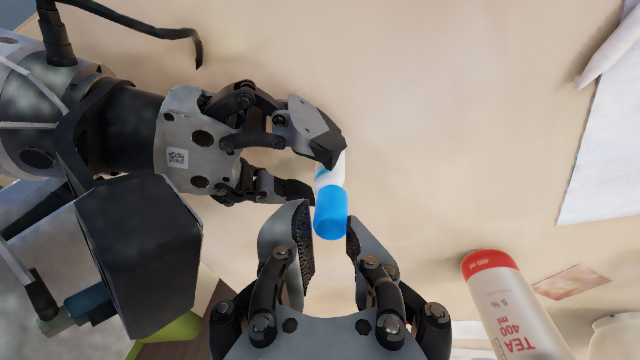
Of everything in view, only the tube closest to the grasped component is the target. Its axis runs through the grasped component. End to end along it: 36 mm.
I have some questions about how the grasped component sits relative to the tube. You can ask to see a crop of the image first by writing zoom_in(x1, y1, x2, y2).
zoom_in(280, 150, 380, 250)
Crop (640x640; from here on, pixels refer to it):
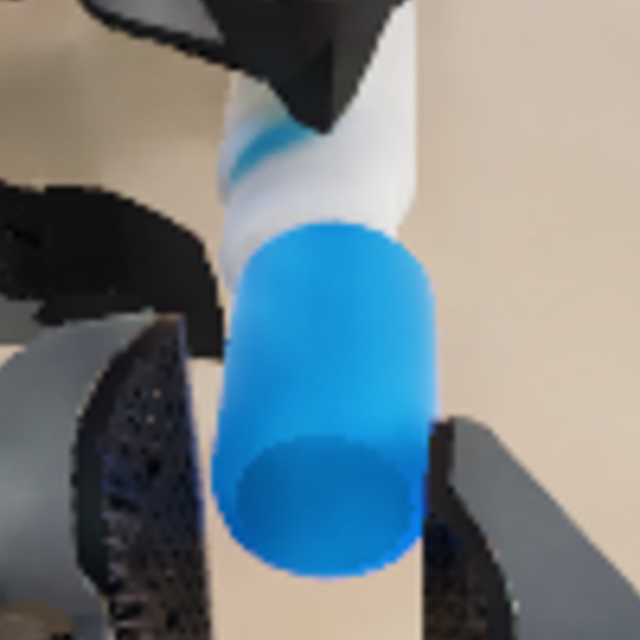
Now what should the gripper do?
Tilt the grasped component's tail end 8° away from the camera, pivoting on its leading end. Move the grasped component 3.6 mm left and 2.7 mm toward the camera. Then push it straight on.
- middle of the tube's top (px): (306, 272)
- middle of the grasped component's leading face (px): (333, 305)
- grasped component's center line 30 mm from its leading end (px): (325, 466)
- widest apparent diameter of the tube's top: 178 px
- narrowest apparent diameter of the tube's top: 133 px
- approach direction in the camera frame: [0.08, -0.62, 0.78]
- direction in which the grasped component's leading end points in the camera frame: [0.07, -0.50, 0.86]
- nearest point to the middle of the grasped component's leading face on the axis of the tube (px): (305, 287)
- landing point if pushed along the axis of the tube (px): (334, 290)
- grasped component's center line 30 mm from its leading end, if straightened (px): (322, 494)
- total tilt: 8°
